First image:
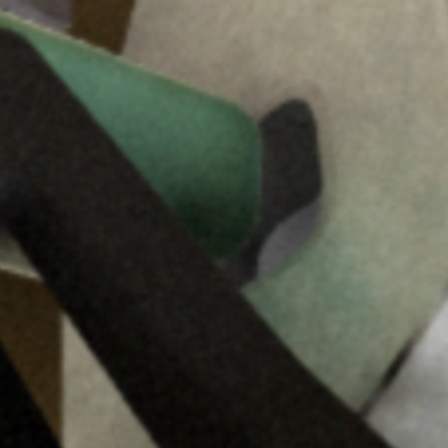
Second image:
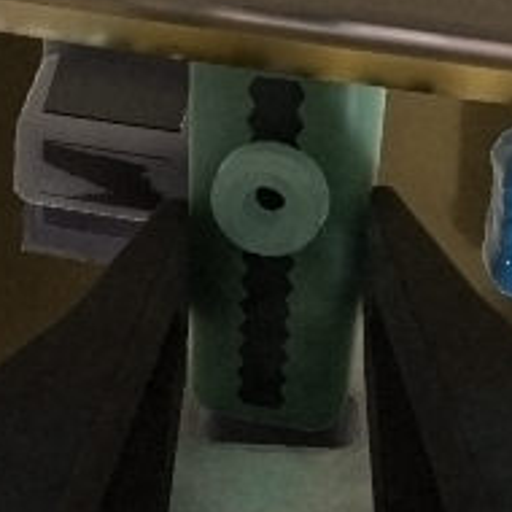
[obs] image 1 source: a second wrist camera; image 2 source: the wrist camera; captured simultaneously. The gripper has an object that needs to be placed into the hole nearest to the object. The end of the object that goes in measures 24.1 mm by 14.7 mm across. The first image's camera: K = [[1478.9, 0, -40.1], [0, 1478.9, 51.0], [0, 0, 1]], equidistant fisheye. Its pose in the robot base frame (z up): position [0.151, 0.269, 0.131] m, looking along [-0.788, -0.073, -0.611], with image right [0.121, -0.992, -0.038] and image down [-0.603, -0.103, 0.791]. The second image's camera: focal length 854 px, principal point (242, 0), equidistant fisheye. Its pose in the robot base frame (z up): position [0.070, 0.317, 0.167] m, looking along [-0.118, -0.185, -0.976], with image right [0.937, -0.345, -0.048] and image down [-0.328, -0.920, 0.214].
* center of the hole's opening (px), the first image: (230, 217)
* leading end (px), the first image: (201, 216)
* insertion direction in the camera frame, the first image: [0.87, 0.33, 0.37]
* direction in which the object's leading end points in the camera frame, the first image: [0.87, 0.32, 0.37]
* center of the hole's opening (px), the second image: (280, 416)
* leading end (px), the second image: (269, 404)
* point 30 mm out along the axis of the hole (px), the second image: (293, 253)
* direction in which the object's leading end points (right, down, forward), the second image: [-0.04, 0.98, 0.22]
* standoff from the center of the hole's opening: 2.0 mm
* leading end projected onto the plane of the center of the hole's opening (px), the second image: (269, 413)
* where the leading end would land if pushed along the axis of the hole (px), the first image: (218, 222)
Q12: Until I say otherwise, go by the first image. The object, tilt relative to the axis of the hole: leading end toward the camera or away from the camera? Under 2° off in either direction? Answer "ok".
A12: ok
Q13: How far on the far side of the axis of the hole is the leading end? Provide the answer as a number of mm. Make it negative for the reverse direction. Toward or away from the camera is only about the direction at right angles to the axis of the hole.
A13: 1.6
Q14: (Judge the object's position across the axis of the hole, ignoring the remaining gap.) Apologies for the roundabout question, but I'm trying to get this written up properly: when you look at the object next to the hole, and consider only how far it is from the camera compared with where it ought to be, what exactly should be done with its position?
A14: Move it closer to the camera
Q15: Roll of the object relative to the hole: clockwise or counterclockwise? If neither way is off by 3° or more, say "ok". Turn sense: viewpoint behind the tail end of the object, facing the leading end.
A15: clockwise
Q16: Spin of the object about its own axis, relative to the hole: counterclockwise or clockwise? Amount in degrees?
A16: clockwise, 13°
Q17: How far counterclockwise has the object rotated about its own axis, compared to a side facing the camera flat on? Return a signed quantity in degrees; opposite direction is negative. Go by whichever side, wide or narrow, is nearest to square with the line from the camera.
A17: 25
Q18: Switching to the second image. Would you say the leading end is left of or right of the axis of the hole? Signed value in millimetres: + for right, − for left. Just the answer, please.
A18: -1.8
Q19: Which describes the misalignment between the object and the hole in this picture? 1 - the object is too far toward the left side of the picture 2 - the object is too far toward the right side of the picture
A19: 1
